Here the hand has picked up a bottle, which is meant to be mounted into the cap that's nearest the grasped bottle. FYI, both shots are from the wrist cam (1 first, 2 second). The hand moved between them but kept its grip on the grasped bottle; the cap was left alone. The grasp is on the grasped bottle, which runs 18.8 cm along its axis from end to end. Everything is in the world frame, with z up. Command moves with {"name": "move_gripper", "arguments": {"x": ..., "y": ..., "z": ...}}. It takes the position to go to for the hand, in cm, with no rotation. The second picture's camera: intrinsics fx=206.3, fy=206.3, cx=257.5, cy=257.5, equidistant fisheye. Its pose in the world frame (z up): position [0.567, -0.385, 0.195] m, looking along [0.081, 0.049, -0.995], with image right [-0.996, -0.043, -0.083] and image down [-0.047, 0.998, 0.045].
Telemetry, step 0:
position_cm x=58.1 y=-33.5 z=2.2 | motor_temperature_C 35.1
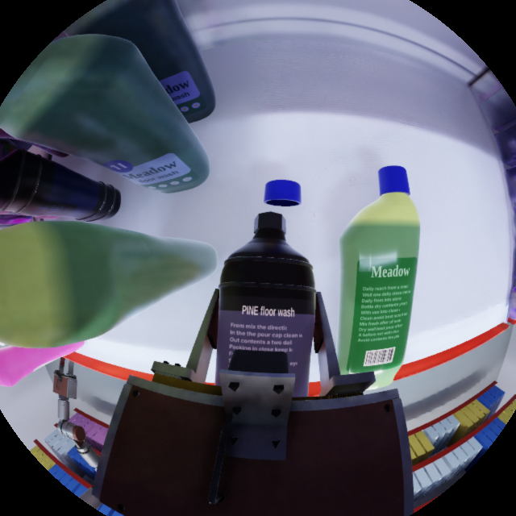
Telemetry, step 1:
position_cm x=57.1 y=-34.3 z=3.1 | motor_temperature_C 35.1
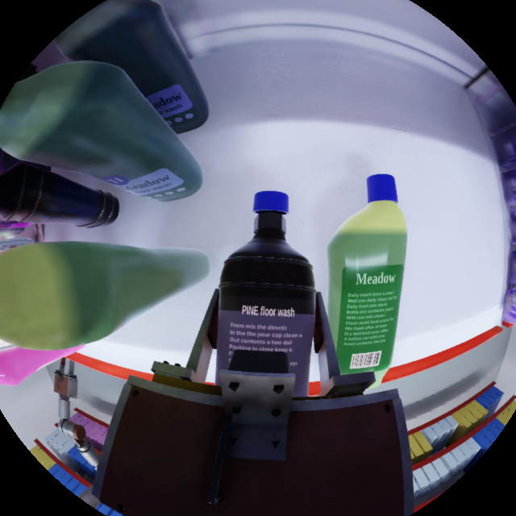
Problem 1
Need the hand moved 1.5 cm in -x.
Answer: {"name": "move_gripper", "arguments": {"x": 55.6, "y": -34.3, "z": 3.1}}
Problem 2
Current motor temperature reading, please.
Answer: 35.1 C
